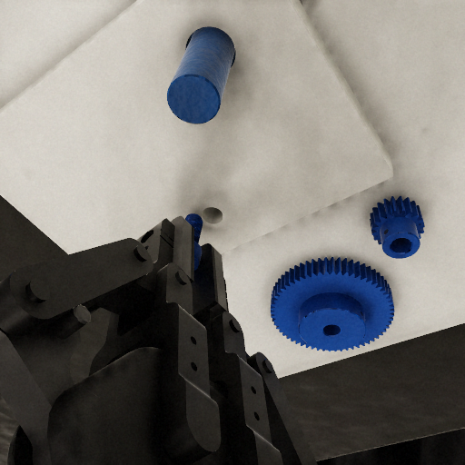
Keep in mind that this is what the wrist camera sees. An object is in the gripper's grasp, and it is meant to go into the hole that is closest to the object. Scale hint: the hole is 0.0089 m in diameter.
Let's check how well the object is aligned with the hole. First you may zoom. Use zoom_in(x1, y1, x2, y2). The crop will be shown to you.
zoom_in(140, 170, 240, 270)
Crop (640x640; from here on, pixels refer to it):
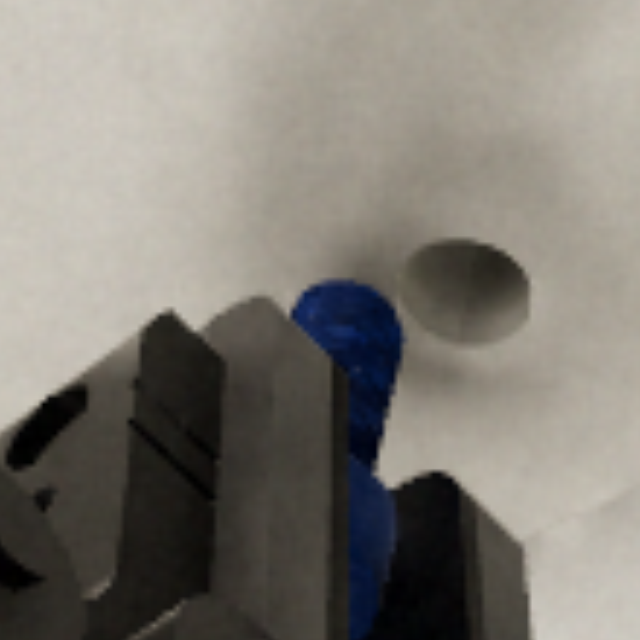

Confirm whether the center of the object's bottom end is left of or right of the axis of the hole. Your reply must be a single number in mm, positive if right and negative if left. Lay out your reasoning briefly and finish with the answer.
Leading end at (348, 325), hole at (464, 295)
Gap along the axis ≈ 3.4 mm
Pushed straight in, it lands at (356, 293)
Its miss has a component of 105.8 px left
Scale that way ≈ 14.89 px/mm
Offset = 105.8 / 14.89 = 7.1 mm
=> -7.1

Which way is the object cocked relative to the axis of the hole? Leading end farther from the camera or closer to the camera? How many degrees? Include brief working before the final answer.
Leading end at (348, 325)
10 mm back along its center line: (324, 421)
If it were straight, that would be at (322, 424)
The difference has a component of 3.4 px closer to the camera
At about 11.43 px/mm, that's 3.4 / 11.43 = 0.3 mm
Its rear end leans asin(0.3 / 10) = 2° that way, so its leading end points farther from the camera
=> 2 deg farther

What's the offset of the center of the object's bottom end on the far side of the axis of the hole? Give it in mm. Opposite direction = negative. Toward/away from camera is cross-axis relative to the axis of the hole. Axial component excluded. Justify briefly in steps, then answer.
Leading end at (348, 325), hole at (464, 295)
Gap along the axis ≈ 3.4 mm
Pushed straight in, it lands at (356, 293)
Its miss has a component of 23.0 px farther from the camera
Scale that way ≈ 11.35 px/mm
Offset = 23.0 / 11.35 = 2.0 mm
=> 2.0

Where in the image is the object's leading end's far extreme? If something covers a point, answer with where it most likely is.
(338, 370)

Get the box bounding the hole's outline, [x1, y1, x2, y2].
[399, 243, 530, 347]

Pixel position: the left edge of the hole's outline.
(399, 280)

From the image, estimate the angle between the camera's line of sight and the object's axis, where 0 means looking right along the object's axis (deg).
39

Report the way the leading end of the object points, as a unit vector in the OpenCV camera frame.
[0.10, -0.63, 0.77]

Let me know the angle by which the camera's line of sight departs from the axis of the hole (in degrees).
40
